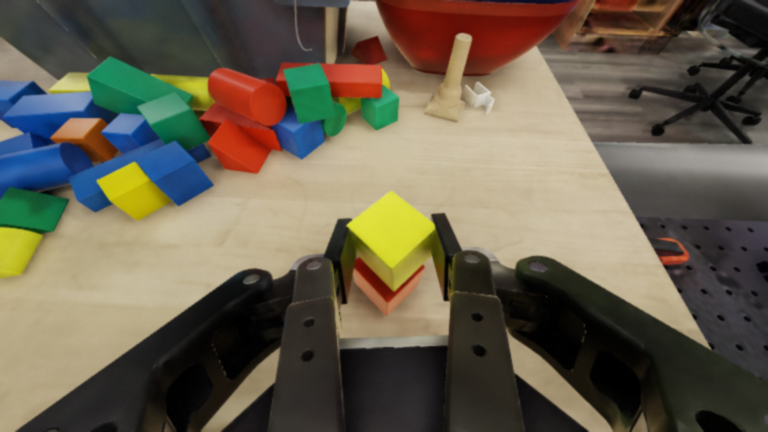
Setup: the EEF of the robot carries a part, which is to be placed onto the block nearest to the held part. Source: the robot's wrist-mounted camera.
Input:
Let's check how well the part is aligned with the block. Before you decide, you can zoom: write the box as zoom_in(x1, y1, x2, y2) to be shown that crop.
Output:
zoom_in(340, 180, 490, 330)
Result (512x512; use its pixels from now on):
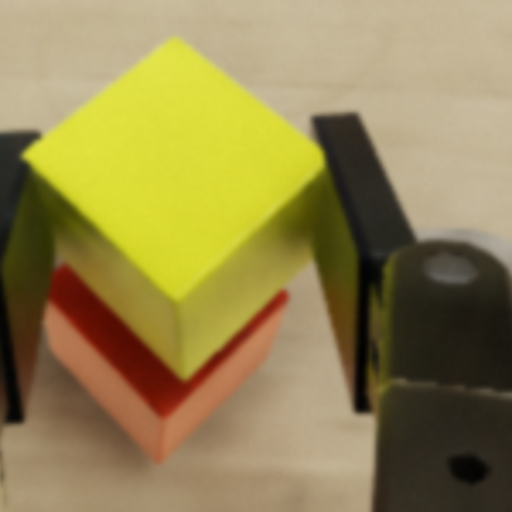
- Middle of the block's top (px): [164, 289]
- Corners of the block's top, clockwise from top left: [34, 284], [164, 177], [293, 294], [163, 420]
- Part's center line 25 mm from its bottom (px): [176, 171]
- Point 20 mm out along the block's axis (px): [168, 233]
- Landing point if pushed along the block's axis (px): [180, 275]
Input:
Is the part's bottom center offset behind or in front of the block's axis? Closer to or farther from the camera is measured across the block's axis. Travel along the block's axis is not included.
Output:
Behind
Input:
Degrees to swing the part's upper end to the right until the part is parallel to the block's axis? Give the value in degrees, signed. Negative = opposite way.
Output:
5
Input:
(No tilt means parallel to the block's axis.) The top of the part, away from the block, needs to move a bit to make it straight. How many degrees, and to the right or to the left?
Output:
5° to the right
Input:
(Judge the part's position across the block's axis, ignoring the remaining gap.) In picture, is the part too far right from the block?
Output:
Yes
